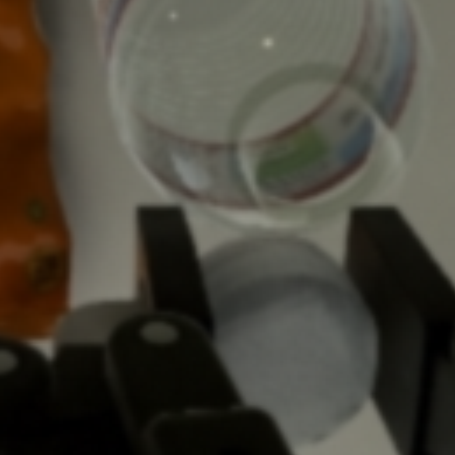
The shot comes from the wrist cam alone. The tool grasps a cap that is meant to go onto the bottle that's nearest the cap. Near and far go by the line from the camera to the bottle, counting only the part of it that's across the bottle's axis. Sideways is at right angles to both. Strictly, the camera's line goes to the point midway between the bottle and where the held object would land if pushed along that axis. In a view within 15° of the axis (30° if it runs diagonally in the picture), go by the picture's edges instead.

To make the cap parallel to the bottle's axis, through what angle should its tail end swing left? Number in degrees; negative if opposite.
2

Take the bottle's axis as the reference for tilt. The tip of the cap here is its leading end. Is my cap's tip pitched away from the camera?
Yes.

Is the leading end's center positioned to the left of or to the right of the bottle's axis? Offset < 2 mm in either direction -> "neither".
left

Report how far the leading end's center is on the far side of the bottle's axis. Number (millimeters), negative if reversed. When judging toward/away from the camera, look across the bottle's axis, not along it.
5.6

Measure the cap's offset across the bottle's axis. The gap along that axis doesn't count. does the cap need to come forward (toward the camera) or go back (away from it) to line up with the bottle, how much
forward, 5.6 mm

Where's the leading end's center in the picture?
(262, 320)

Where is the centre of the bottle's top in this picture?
(310, 146)

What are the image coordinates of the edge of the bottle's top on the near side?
(276, 74)

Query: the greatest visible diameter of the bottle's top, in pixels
173

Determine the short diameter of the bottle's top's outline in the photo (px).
152

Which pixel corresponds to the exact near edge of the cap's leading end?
(222, 243)

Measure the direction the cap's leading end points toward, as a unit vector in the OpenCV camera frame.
[-0.05, -0.29, 0.95]

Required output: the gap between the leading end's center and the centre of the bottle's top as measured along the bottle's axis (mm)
34.7

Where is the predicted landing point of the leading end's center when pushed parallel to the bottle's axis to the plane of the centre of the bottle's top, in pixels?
(224, 218)
